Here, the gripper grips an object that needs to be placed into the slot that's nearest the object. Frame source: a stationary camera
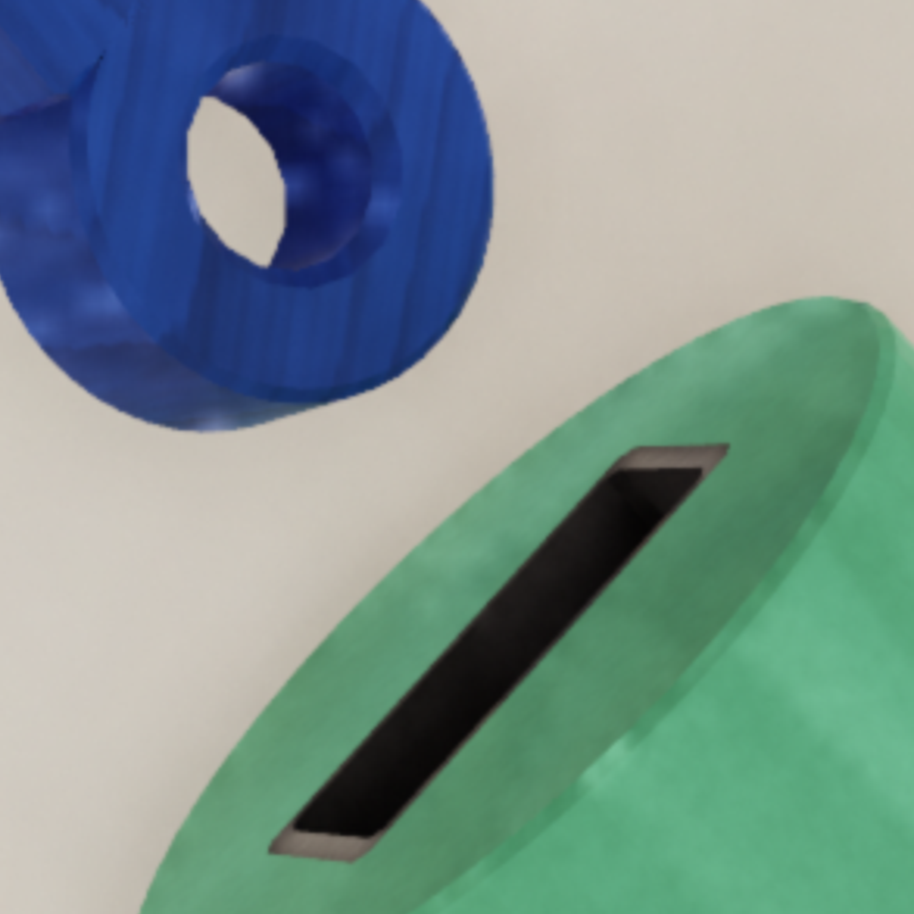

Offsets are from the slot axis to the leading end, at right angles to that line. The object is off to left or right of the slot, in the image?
Right
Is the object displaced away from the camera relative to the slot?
Yes
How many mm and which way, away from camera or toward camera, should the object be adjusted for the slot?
12.7 mm toward the camera.
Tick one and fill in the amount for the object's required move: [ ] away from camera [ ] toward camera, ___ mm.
Toward camera, 12.7 mm
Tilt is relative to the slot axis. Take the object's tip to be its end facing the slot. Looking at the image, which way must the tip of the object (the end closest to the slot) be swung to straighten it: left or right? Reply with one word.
right
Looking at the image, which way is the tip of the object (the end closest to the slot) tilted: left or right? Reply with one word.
left
